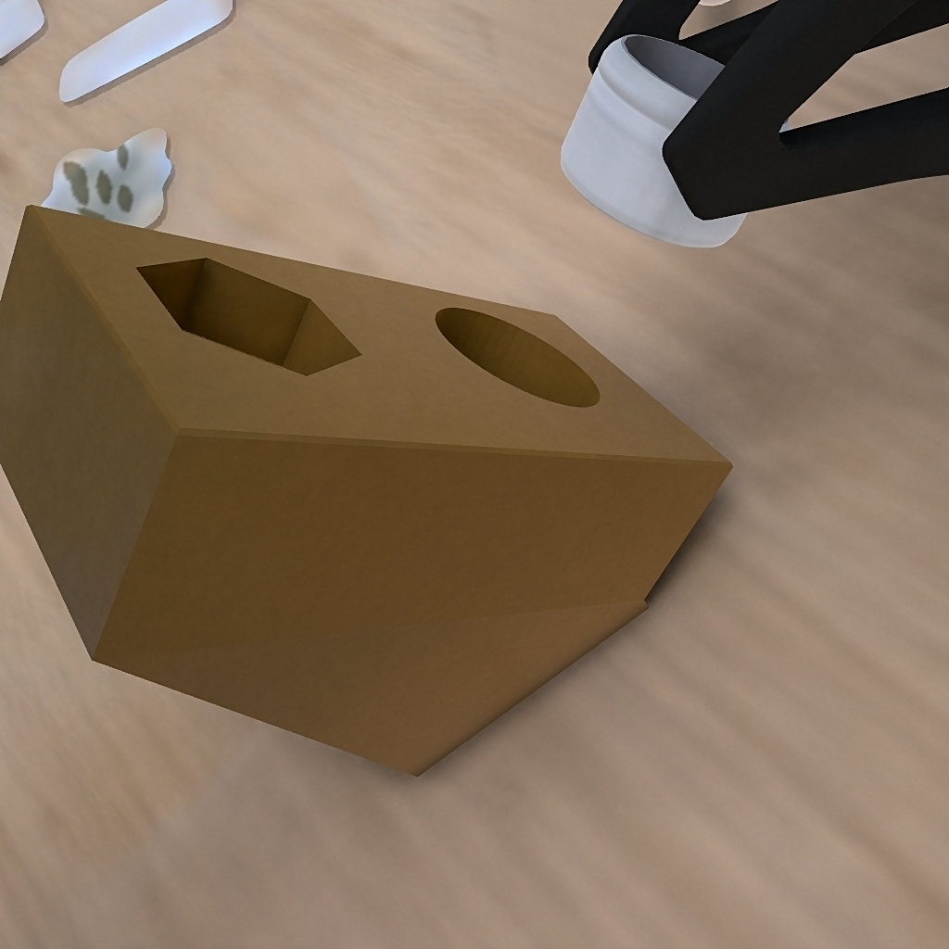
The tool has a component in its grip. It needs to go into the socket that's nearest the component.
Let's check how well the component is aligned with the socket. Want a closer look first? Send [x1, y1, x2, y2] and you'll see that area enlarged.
[290, 20, 870, 600]
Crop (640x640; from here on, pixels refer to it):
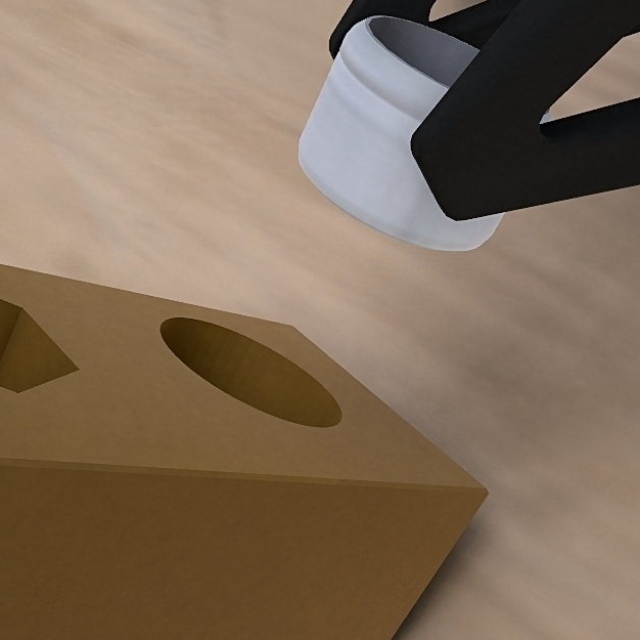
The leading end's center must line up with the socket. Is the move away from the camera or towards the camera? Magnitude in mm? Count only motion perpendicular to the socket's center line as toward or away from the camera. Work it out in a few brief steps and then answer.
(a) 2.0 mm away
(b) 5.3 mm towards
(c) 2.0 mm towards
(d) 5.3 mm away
Leading end at (389,199), socket at (252,370)
Gap along the axis ≈ 36.0 mm
Pushed straight in, it lands at (280,396)
Its miss has a component of 9.3 px towards the camera
Scale that way ≈ 1.77 px/mm
Offset = 9.3 / 1.77 = 5.3 mm
Answer: d
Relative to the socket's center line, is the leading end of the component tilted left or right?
Right
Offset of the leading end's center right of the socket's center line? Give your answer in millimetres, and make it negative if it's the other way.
+6.4
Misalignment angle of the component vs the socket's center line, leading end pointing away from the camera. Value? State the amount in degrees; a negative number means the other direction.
+13
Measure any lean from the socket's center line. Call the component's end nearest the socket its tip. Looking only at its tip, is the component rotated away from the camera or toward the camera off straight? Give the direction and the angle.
Away from the camera, 13°
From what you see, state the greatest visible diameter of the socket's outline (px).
204 px
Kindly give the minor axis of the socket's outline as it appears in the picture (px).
61 px
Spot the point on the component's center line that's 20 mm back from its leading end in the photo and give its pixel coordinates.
(452,75)
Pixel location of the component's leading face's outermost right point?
(481,245)
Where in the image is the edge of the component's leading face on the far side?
(403,168)
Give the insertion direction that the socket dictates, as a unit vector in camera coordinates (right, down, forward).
[-0.43, 0.80, 0.41]
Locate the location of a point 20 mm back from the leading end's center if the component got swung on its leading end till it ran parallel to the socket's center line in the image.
(458,73)
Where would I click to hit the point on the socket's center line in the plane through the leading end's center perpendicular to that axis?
(355,176)
